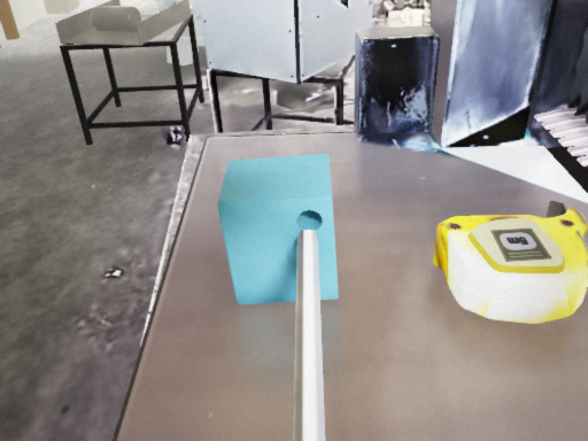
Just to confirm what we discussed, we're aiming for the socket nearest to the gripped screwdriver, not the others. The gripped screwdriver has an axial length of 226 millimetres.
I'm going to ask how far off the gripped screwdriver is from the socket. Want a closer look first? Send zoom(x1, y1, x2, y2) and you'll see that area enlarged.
zoom(230, 170, 350, 290)
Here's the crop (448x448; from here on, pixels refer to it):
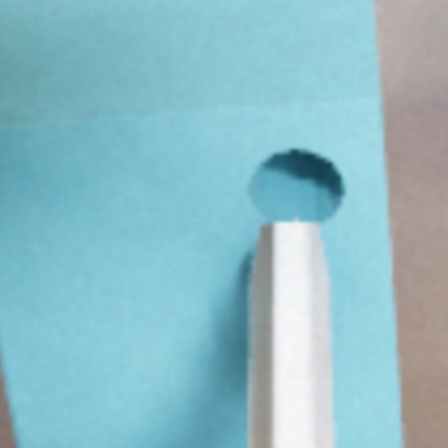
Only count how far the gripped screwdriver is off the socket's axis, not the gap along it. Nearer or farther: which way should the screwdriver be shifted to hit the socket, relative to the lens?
Nearer
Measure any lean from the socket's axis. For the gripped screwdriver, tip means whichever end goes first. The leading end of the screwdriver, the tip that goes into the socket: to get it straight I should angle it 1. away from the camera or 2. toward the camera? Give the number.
2
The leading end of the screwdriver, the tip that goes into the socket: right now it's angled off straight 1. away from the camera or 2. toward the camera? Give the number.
1
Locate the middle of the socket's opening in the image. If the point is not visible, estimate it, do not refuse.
(295,189)
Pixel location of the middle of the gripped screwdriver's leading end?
(289,224)
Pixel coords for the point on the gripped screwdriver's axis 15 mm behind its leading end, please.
(287,305)
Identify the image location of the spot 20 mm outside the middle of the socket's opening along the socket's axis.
(296,303)
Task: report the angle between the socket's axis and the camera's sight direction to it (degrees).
33
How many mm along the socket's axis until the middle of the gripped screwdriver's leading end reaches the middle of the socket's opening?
1 mm
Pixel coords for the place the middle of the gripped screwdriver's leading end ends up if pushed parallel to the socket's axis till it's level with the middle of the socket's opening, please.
(289,220)
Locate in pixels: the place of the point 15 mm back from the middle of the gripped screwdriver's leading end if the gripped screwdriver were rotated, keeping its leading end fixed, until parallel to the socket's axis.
(290,309)
